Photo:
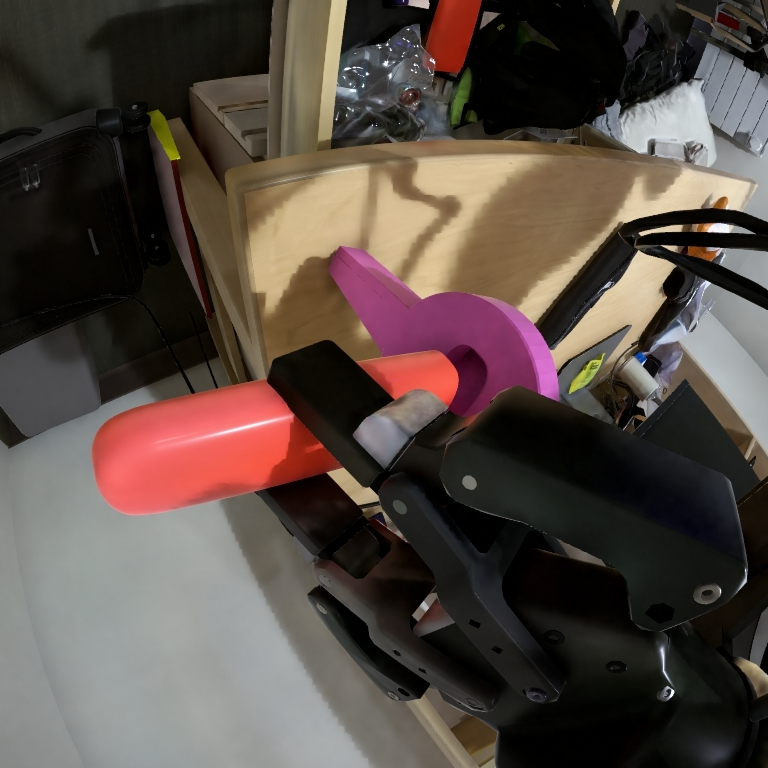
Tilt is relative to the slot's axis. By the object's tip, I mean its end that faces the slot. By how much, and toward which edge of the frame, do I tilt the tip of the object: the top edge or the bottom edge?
3° toward the bottom edge

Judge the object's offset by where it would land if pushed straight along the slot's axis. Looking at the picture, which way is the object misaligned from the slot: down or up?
Down

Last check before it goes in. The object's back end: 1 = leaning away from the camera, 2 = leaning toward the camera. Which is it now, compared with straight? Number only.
1

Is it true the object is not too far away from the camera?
No

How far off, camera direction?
2 mm too far from the camera.
